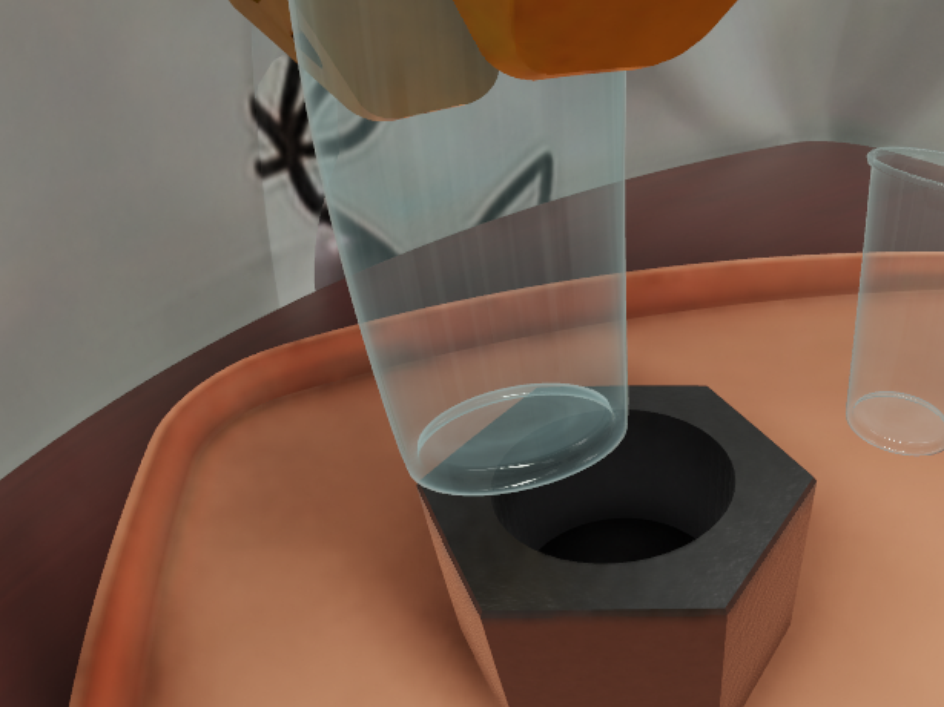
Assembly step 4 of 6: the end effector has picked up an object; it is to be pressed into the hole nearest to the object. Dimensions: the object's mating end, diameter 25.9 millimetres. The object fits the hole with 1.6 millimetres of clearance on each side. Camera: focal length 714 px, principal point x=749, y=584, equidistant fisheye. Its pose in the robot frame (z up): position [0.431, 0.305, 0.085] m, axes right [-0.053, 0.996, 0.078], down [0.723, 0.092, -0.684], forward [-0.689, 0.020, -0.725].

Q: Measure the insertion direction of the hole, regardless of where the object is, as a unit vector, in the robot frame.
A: [0.00, 0.00, -1.00]

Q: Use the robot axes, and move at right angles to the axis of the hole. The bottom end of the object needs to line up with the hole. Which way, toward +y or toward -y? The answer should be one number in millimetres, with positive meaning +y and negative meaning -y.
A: +8

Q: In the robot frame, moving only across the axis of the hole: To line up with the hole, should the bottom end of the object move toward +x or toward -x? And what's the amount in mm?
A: -x, 8 mm

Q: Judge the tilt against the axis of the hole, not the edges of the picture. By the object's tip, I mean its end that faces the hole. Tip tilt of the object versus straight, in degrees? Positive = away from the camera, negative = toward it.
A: -9°

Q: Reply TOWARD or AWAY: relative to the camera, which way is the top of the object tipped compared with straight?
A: AWAY

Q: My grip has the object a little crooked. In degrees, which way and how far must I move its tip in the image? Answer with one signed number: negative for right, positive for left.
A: 3°

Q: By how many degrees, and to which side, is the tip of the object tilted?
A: 3° to the right

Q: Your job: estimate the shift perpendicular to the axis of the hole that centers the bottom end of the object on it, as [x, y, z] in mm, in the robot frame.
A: [-7.6, 8.2, 0.0]

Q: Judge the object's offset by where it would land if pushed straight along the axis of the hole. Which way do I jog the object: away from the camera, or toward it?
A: away

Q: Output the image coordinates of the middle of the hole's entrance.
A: x=612, y=476

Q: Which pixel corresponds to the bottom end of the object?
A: x=515, y=436

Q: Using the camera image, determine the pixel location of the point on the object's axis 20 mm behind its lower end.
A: x=484, y=245

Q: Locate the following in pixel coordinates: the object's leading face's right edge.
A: x=628, y=418

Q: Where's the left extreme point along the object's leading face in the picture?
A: x=406, y=456

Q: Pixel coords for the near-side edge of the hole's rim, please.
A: x=628, y=562

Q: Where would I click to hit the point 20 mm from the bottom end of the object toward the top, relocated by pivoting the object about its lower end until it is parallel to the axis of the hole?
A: x=492, y=252

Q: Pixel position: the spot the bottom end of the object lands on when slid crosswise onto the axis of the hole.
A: x=608, y=400

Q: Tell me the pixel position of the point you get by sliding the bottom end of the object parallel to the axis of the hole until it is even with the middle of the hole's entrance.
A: x=528, y=513

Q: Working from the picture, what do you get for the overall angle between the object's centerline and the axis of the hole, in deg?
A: 9 deg
